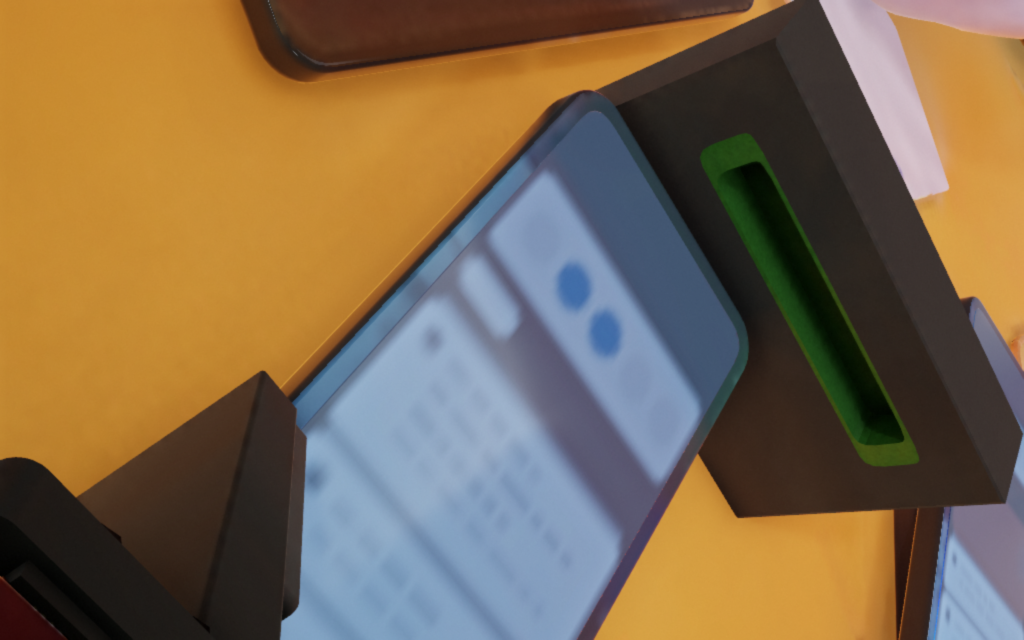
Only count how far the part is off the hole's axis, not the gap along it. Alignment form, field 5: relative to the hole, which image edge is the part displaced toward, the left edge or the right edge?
Left edge

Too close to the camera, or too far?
Too close.

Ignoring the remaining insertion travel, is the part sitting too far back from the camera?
No.

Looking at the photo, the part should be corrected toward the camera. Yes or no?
No

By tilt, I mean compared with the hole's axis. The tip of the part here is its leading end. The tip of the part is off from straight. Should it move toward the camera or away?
away

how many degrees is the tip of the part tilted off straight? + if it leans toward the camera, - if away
+5°

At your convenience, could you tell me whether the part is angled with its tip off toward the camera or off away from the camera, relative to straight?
Toward
